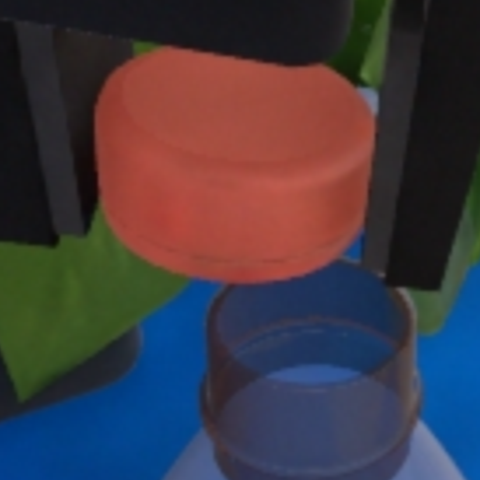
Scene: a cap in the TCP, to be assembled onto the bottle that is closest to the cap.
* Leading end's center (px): [239, 206]
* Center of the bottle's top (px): [314, 317]
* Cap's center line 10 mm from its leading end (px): [241, 136]
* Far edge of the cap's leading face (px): [239, 138]
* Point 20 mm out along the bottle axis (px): [314, 190]
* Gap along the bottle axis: 11 mm
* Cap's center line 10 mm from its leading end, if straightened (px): [235, 137]
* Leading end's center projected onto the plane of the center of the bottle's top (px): [243, 276]
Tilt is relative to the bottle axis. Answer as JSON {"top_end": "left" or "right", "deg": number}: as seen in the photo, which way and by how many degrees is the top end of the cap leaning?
{"top_end": "right", "deg": 4}
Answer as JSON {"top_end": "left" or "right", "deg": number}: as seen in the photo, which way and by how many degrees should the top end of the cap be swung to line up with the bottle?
{"top_end": "left", "deg": 4}
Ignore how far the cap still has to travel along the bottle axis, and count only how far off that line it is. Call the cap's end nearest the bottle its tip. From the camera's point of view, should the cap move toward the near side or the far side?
Toward the near side.
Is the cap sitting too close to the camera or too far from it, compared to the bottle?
Too far
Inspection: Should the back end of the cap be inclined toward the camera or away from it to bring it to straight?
The back end should be inclined 2° toward the camera.
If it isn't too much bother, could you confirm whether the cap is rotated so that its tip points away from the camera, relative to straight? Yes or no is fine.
No
